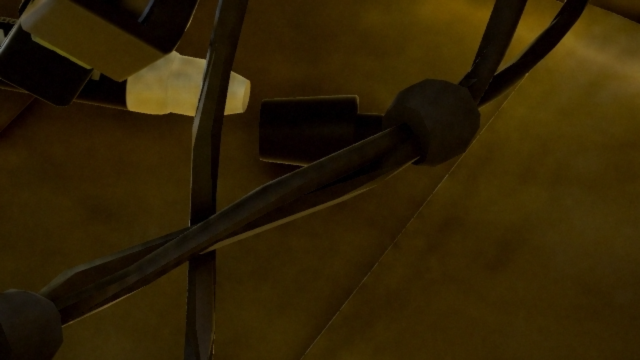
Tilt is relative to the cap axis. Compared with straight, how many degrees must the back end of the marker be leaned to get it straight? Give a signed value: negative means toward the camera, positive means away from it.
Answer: -6°

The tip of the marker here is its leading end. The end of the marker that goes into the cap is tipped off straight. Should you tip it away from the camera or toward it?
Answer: away

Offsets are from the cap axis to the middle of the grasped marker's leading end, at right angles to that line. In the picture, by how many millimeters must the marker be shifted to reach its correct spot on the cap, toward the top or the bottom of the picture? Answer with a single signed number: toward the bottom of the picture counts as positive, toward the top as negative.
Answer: +8.1 mm

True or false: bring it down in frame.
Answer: True

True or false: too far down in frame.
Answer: False

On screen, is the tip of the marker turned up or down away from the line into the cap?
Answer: down

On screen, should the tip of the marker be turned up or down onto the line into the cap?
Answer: up
